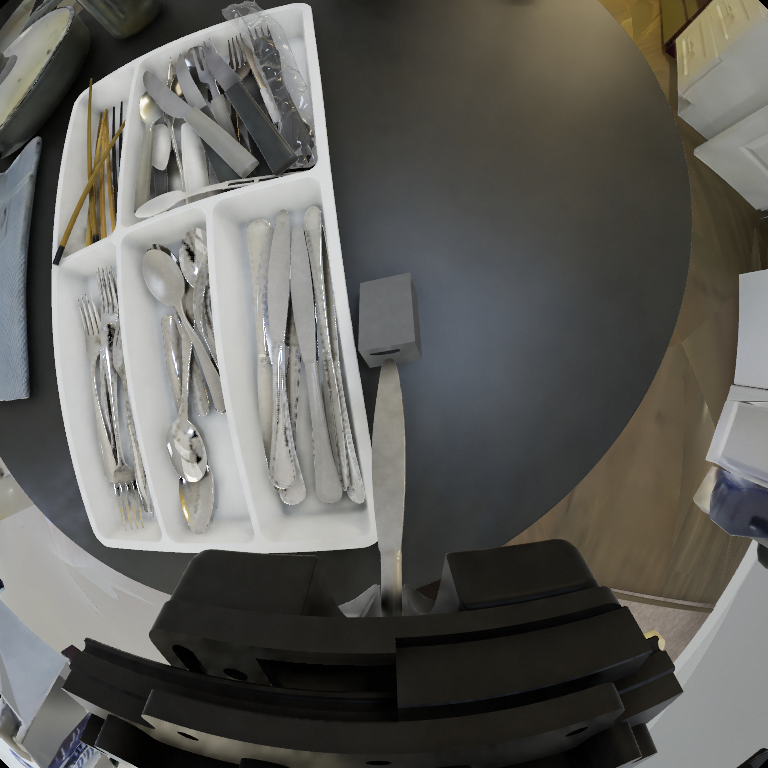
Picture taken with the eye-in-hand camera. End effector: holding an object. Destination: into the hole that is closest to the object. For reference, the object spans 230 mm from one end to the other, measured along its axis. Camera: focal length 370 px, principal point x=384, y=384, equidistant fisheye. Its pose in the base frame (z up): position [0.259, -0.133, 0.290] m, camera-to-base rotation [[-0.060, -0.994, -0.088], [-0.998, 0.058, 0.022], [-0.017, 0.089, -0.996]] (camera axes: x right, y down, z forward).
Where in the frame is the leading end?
x=388, y=358
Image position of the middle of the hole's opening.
x=385, y=352
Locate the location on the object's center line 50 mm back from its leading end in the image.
x=389, y=432
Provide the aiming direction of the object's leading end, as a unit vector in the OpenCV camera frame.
[-0.01, -0.81, 0.58]
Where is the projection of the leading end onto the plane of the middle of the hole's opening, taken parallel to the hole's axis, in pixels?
x=388, y=355
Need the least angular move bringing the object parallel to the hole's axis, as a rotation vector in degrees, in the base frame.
[0, -8, 0]
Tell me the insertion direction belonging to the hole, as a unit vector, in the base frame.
[0.84, -0.02, -0.54]
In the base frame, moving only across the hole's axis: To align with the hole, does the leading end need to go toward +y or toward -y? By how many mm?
+y, 1.9 mm
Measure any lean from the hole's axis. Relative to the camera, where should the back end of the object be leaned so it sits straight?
Away from the camera
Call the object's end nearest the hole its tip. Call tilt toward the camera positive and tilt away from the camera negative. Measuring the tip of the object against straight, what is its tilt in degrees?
-8°
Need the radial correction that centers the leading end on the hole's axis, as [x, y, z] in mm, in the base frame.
[1.5, 1.9, 2.3]
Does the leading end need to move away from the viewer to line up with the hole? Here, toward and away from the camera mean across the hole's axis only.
No
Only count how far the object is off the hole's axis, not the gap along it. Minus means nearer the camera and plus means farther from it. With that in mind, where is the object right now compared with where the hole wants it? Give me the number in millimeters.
+2.7 mm
